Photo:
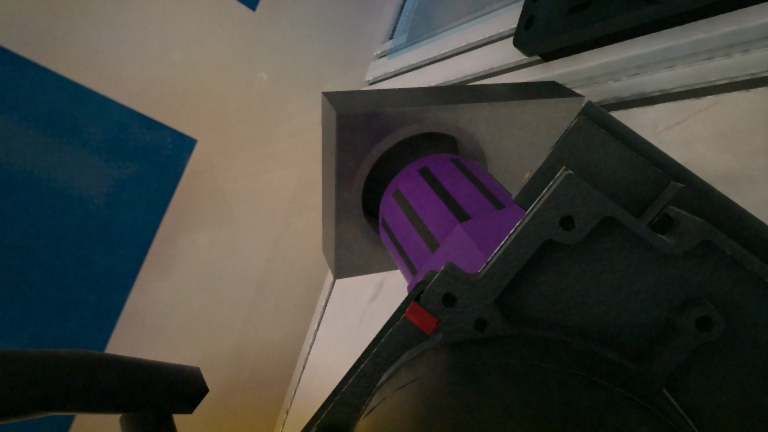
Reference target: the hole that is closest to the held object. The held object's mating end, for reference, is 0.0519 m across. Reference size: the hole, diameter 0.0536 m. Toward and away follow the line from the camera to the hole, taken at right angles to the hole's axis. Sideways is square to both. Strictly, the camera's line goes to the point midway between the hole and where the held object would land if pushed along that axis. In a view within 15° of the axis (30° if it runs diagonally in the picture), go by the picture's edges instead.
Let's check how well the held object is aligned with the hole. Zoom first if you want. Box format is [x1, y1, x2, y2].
[350, 60, 610, 320]
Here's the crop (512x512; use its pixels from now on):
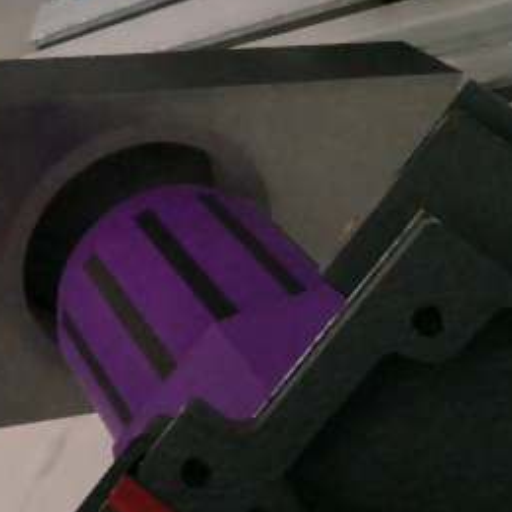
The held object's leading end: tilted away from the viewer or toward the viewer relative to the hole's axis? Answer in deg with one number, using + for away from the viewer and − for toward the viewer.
-4
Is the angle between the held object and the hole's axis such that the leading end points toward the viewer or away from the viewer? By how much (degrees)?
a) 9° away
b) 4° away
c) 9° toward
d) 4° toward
d
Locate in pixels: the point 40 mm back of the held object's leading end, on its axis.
(246, 391)
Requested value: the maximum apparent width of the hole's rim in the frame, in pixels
249 px
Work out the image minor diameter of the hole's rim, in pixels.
198 px
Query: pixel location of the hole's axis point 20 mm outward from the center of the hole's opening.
(179, 304)
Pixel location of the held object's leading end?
(158, 280)
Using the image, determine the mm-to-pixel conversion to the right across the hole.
4.6
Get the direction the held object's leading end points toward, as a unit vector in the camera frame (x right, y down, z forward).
[-0.35, -0.54, 0.77]
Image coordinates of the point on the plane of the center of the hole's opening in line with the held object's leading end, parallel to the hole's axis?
(151, 271)
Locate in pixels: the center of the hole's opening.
(141, 258)
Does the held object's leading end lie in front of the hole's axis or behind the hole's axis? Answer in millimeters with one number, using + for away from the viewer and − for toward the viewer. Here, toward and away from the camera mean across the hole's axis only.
4
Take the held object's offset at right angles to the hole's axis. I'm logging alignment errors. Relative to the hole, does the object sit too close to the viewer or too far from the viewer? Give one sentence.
It sits too far from the viewer.
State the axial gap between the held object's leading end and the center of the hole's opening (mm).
4 mm
